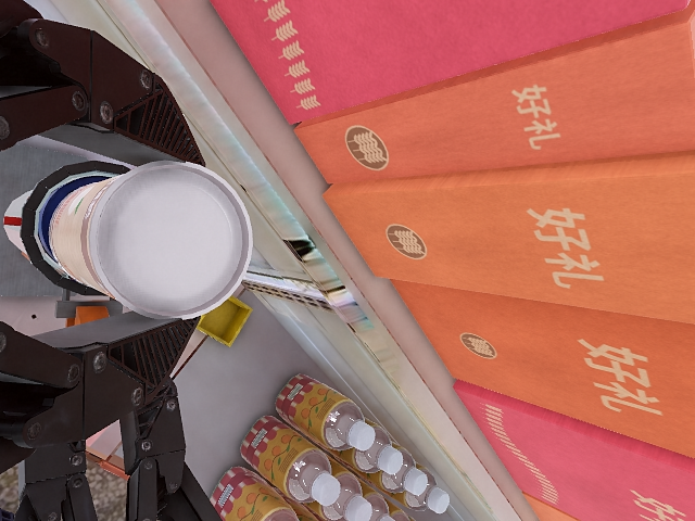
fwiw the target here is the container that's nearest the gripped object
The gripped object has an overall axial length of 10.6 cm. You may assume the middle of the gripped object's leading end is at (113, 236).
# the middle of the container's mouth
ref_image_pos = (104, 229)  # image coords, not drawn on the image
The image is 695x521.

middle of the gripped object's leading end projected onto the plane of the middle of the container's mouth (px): (109, 235)
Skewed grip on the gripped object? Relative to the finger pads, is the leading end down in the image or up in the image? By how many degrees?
0.1 deg up
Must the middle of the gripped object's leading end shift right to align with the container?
no
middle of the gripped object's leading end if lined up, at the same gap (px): (108, 229)
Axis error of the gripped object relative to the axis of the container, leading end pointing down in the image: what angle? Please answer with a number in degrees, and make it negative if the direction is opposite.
+0.8
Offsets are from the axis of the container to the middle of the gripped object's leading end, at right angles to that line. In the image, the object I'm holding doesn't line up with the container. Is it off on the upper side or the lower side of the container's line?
lower
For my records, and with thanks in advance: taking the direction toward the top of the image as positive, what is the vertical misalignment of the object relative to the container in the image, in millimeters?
-3.6 mm
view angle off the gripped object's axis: 12.6 deg
